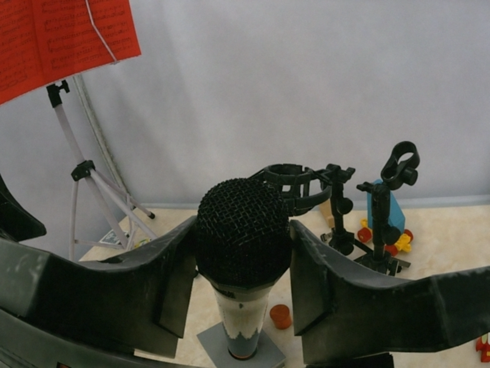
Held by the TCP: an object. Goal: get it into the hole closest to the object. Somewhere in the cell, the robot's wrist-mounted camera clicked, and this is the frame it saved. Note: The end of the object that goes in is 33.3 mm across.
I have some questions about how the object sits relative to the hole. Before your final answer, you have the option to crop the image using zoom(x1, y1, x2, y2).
zoom(190, 268, 290, 368)
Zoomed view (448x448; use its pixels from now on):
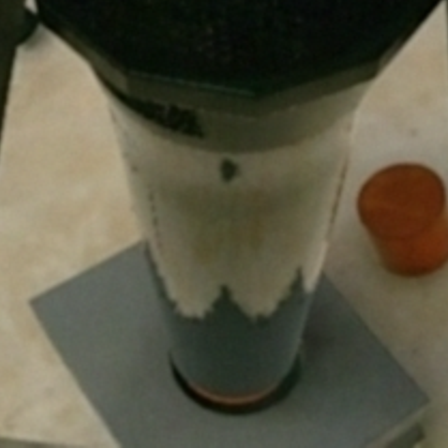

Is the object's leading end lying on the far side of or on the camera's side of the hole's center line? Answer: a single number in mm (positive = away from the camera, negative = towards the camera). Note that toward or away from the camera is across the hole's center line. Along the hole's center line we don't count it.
-1.6

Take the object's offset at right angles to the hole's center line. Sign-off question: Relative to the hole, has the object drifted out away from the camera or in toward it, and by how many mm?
In toward the camera, 1.6 mm

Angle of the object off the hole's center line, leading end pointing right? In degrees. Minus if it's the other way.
-1

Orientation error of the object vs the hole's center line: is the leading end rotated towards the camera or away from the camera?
Away

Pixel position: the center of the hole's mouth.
(236, 354)

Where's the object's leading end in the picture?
(233, 349)

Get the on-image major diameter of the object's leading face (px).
117 px

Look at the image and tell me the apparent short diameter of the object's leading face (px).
105 px

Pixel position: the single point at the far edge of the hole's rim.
(234, 294)

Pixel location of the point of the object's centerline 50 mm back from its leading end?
(233, 300)

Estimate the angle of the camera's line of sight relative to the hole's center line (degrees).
16 degrees

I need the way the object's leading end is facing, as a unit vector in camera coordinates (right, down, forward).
[-0.01, 0.77, 0.64]

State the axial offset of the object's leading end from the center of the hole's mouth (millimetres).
10.0 mm

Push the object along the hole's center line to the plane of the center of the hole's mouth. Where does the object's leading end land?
(234, 359)

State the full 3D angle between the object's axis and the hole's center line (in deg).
3 degrees
